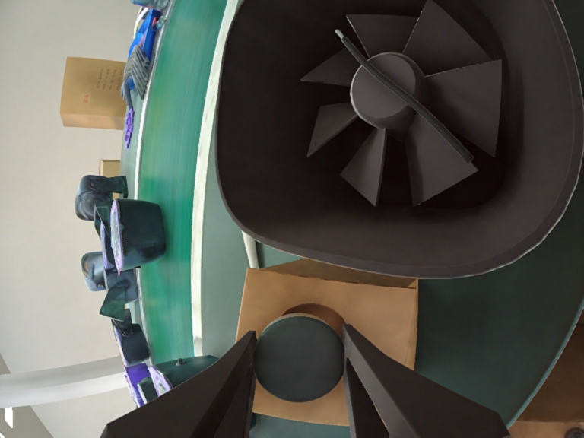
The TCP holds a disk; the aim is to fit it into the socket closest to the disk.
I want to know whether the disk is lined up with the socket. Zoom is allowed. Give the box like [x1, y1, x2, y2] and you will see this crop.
[220, 220, 410, 410]
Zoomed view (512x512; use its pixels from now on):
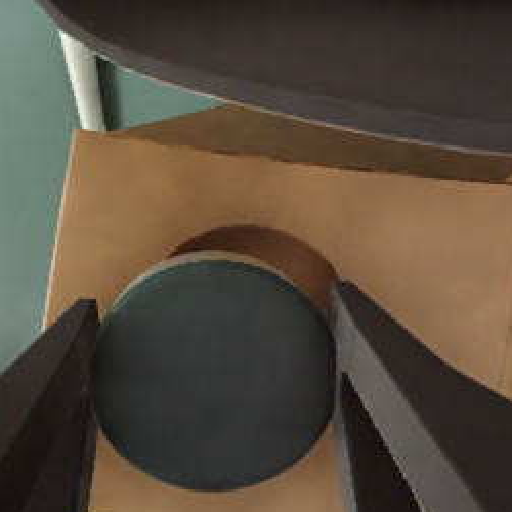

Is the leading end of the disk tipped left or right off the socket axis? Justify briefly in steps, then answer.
Leading end at (212, 358)
10 mm back along its center line: (213, 374)
If it were straight, that would be at (208, 373)
The difference has a component of 5.4 px right
At about 6.41 px/mm, that's 5.4 / 6.41 = 0.8 mm
Its rear end leans asin(0.8 / 10) = 5° that way, so its leading end points left
So: Left

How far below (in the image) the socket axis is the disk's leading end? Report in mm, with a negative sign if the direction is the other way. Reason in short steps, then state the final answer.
Leading end at (212, 358), socket at (244, 333)
Gap along the axis ≈ 7.5 mm
Pushed straight in, it lands at (215, 349)
Its miss has a component of 15.4 px down in the image
Scale that way ≈ 5.23 px/mm
Offset = 15.4 / 5.23 = 2.9 mm
So: +2.9

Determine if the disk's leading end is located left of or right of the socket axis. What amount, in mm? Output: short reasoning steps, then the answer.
Leading end at (212, 358), socket at (244, 333)
Gap along the axis ≈ 7.5 mm
Pushed straight in, it lands at (215, 349)
Its miss has a component of 28.7 px left
Scale that way ≈ 5.57 px/mm
Offset = 28.7 / 5.57 = 5.2 mm
So: 5.2 mm left

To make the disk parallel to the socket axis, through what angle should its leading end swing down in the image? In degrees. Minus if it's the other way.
+1

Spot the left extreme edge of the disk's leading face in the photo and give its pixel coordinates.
(99, 356)

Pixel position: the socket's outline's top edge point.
(244, 225)

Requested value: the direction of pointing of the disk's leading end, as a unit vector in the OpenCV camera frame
[0.01, 0.25, 0.97]

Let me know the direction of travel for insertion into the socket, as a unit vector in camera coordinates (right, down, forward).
[0.09, 0.27, 0.96]
